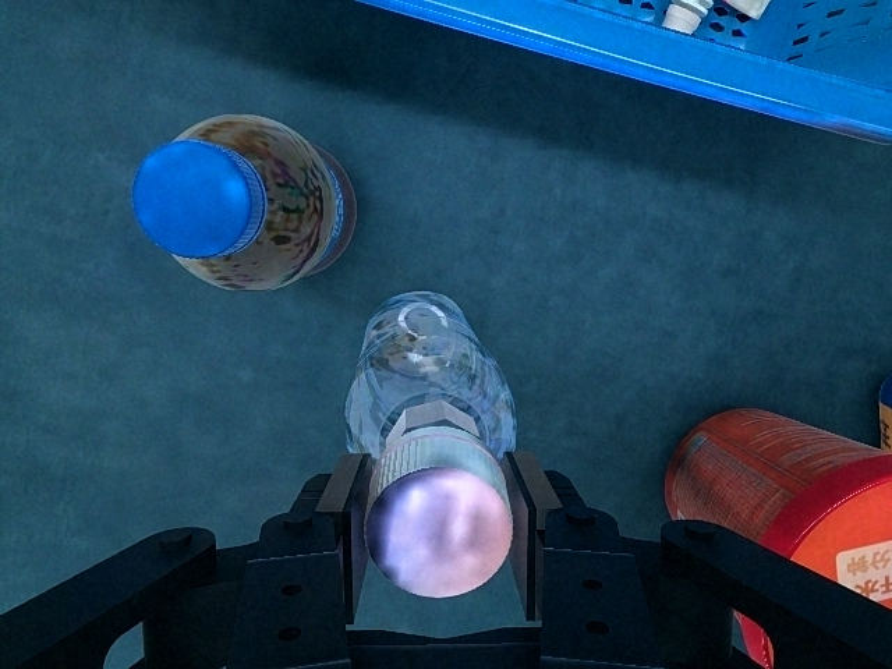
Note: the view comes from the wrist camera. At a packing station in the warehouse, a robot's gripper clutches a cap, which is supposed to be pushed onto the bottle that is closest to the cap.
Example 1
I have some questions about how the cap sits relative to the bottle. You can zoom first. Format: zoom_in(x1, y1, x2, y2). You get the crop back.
zoom_in(300, 370, 540, 610)
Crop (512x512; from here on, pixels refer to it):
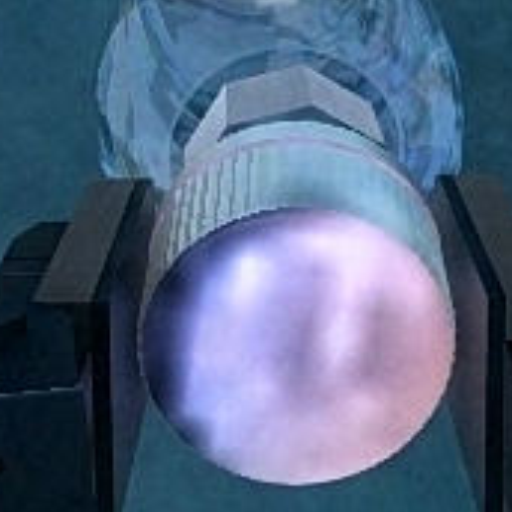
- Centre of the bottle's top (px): [294, 212]
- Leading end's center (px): [295, 253]
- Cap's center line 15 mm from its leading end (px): [296, 324]
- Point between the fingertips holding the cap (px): [295, 280]
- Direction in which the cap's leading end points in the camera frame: [-0.02, -0.24, 0.97]
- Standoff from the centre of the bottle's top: 10 mm
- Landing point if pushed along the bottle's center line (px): [290, 218]
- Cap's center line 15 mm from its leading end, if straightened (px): [304, 316]
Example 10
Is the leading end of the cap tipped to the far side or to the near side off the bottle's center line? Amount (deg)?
3 degrees to the near side
